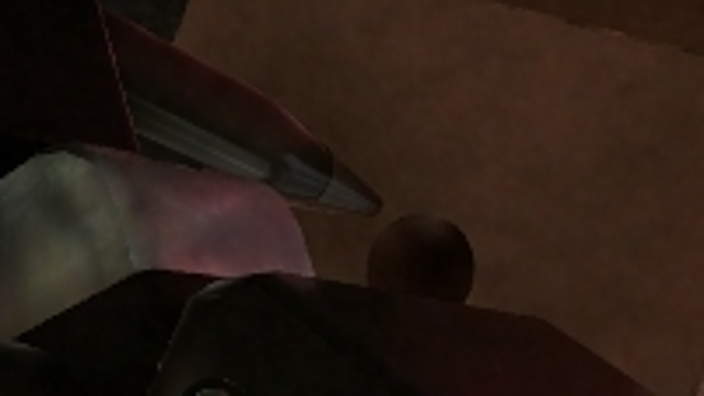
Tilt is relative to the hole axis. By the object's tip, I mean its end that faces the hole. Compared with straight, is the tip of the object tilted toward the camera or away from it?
The tip is tilted 18° toward the camera.
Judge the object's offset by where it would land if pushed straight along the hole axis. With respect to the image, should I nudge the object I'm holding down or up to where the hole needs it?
down
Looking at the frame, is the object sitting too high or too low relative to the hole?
Too high
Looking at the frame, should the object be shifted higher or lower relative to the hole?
Lower
